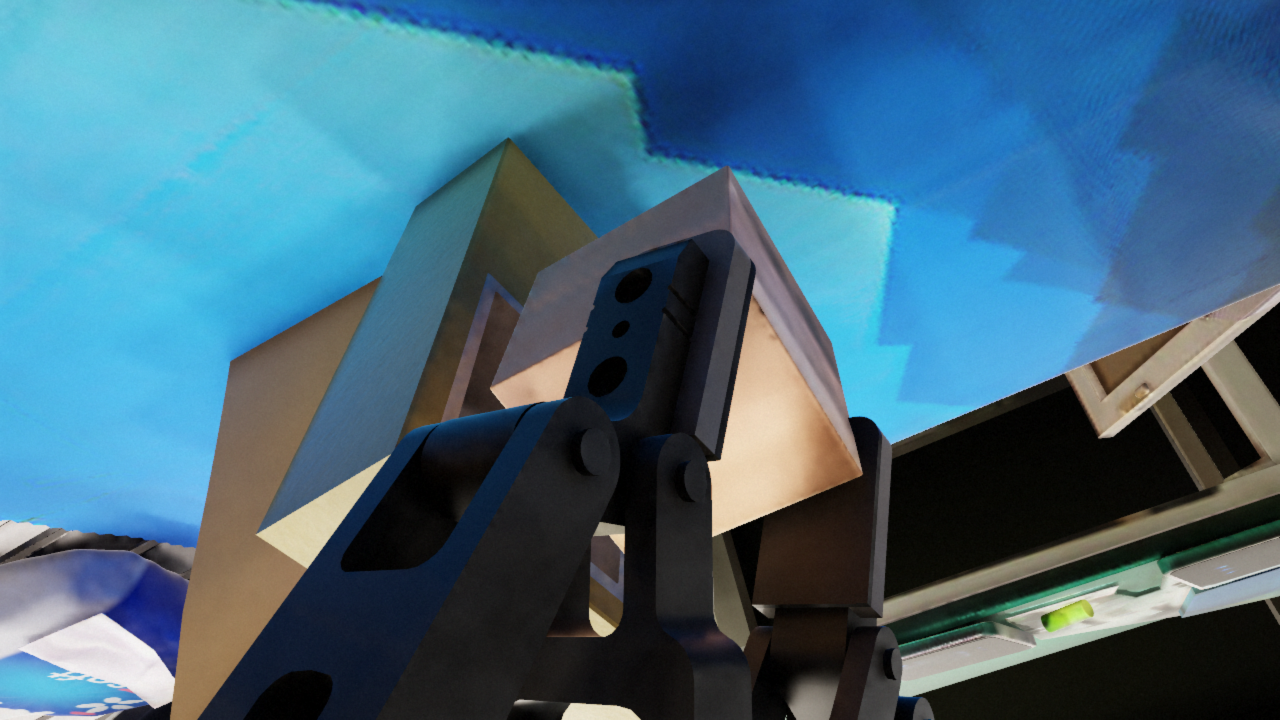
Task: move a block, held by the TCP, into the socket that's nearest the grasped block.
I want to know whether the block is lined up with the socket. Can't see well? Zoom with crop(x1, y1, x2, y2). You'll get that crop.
crop(290, 20, 960, 690)
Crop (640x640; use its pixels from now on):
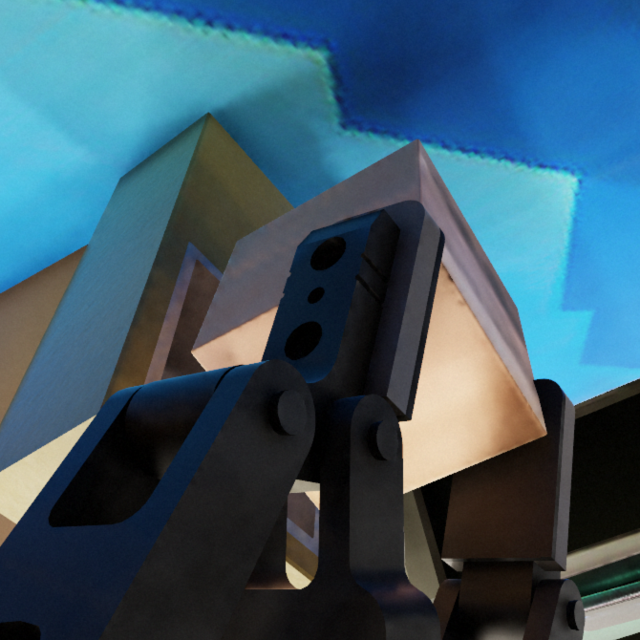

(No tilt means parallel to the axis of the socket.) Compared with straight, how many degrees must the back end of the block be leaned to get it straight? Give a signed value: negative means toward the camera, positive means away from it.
-5°

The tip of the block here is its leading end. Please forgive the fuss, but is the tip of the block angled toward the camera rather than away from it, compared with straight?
Yes

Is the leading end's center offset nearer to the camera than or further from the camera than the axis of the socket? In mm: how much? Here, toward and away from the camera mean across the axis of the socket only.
7.1 mm nearer

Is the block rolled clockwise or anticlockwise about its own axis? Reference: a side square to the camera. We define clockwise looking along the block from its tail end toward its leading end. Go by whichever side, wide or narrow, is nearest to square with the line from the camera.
anticlockwise

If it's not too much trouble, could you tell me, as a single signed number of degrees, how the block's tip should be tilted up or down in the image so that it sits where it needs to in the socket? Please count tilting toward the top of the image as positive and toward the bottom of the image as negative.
-2°

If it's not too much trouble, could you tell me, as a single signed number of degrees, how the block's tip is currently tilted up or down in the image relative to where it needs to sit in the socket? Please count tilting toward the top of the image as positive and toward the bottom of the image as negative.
+2°

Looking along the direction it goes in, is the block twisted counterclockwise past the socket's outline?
No.

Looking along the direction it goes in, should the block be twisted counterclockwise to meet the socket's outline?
Yes.
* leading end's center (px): (280, 374)
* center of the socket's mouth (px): (252, 393)
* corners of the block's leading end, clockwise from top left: (236, 240), (345, 389), (330, 525), (189, 352)
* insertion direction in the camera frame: [-0.80, 0.45, 0.40]
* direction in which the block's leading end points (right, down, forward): [-0.84, 0.42, 0.33]
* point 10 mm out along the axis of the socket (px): (285, 375)
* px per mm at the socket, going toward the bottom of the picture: 4.3
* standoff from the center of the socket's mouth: 12.7 mm
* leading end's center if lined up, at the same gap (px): (295, 370)
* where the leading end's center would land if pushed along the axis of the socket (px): (236, 398)
